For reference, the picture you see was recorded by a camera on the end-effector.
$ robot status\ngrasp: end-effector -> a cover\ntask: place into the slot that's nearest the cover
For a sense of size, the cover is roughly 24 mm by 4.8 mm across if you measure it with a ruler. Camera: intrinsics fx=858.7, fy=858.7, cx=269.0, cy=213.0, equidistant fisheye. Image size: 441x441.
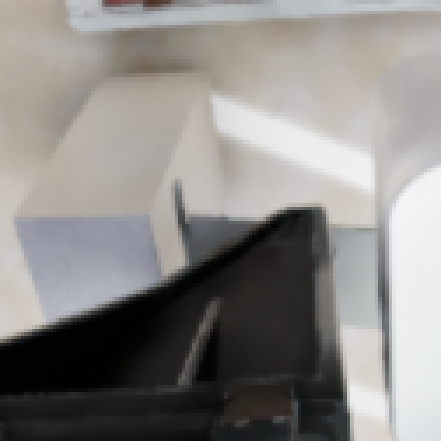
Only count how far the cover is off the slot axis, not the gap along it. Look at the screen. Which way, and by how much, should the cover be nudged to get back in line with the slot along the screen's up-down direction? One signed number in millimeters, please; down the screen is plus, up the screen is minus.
-9.1 mm

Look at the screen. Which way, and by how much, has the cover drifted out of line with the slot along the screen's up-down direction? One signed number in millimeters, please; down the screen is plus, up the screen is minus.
+9.1 mm

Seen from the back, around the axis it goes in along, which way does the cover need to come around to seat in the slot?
Counterclockwise

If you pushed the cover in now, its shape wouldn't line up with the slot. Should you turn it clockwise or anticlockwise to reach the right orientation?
Turn it anticlockwise.

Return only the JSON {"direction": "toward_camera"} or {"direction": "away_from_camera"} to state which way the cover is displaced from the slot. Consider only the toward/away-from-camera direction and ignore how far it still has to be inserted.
{"direction": "toward_camera"}

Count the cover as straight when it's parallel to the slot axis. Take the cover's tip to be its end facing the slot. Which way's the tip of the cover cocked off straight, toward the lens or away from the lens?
Away

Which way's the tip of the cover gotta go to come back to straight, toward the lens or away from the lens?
Toward

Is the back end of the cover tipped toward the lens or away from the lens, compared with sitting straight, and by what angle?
Toward the lens, 11°

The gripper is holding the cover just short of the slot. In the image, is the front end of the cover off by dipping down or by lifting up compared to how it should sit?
up

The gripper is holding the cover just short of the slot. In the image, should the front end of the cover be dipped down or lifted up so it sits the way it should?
down
